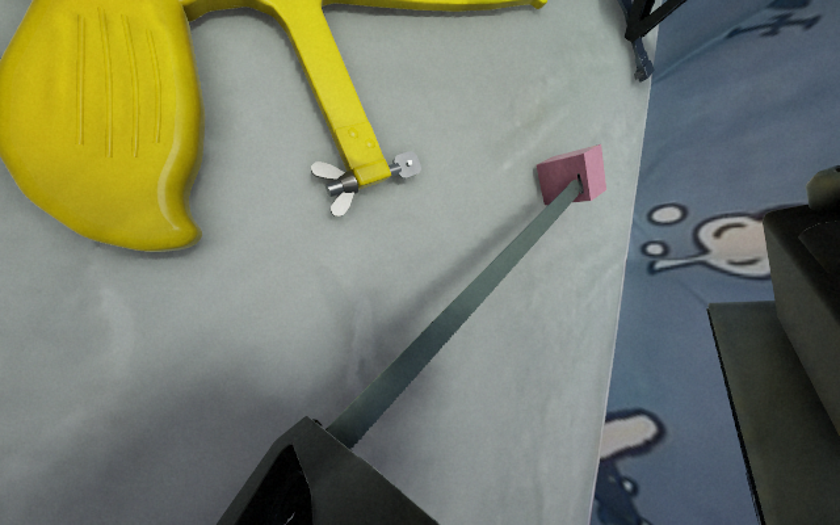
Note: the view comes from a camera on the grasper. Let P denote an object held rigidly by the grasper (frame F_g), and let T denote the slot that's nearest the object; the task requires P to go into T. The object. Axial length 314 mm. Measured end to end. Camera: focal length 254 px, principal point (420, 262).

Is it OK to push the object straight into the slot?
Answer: Not yet. Tilt the object's back end 8 deg toward the top of the picture and 4 deg away from the viewer, pivoting on its leading end. Then guide it straight in.
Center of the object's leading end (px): (578, 185)
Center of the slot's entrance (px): (580, 183)
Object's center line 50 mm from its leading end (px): (546, 218)
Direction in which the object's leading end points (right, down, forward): [0.68, -0.55, 0.49]
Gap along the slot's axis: 3 mm
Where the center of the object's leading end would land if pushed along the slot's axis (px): (580, 183)
